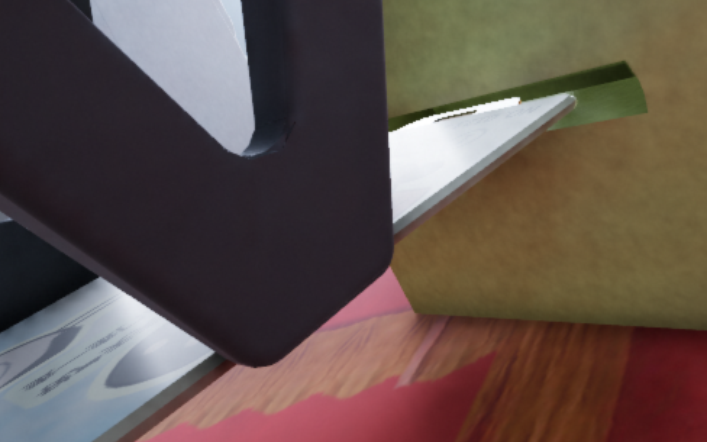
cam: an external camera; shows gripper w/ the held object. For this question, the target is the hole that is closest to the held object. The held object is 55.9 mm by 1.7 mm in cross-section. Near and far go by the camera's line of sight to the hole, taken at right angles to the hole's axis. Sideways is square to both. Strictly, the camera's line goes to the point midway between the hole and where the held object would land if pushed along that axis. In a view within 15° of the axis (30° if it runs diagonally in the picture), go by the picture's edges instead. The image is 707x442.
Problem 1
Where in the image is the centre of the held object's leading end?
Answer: (469, 109)
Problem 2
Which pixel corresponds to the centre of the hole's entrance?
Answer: (480, 119)
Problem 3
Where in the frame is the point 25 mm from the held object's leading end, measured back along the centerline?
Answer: (348, 185)
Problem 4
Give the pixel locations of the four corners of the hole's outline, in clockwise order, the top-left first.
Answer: (359, 125), (630, 58), (651, 111), (378, 161)
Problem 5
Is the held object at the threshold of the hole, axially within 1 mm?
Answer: Yes
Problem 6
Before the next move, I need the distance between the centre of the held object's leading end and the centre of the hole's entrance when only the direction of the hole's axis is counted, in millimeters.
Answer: 0.3
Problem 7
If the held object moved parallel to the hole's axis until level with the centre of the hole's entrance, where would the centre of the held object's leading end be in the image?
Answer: (470, 108)
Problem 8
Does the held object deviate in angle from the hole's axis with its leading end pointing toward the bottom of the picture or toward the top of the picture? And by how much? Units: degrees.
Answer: 1.7° down
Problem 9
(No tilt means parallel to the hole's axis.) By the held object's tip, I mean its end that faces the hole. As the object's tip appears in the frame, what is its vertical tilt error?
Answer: Tip tilted down
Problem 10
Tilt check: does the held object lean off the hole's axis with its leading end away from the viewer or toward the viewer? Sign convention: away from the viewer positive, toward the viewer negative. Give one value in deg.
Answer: 0.9
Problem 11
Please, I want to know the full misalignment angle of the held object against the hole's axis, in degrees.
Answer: 2.0
